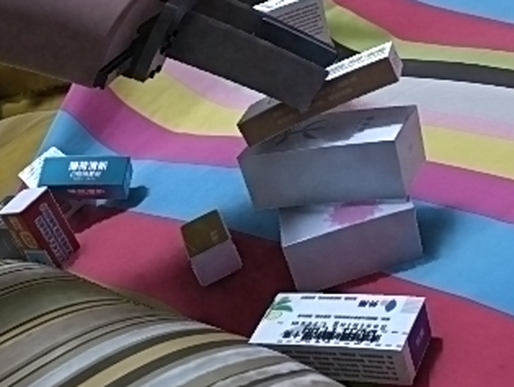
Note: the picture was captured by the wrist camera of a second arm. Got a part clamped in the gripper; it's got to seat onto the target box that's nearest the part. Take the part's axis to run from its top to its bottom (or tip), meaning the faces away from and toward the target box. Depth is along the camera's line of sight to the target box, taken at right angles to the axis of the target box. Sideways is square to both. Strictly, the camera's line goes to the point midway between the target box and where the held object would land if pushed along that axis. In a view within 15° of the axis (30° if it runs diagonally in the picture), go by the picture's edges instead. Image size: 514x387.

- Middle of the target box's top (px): (325, 128)
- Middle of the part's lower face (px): (325, 104)
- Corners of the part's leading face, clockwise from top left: (262, 127), (402, 65), (399, 81), (249, 148)
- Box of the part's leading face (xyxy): [249, 65, 402, 148]
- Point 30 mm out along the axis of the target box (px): (313, 75)
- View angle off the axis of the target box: 68 degrees
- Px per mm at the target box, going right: 2.1
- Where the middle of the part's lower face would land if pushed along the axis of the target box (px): (330, 123)
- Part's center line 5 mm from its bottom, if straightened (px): (323, 95)
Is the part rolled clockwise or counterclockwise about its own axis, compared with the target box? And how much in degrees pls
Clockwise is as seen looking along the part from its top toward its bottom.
Counterclockwise, 14 degrees
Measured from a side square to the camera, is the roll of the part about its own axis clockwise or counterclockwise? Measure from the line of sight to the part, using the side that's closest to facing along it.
Clockwise
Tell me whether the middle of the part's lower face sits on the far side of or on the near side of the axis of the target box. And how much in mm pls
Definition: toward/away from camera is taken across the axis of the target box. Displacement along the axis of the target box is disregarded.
Hard to tell from this view: probably between 4 mm to the near side and 6 mm to the far side. A closer look or another angle would help.
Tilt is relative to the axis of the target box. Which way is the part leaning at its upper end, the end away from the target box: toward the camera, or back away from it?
Back away from it
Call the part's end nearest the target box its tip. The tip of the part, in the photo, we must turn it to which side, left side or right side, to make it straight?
left
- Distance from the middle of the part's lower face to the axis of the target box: 5 mm
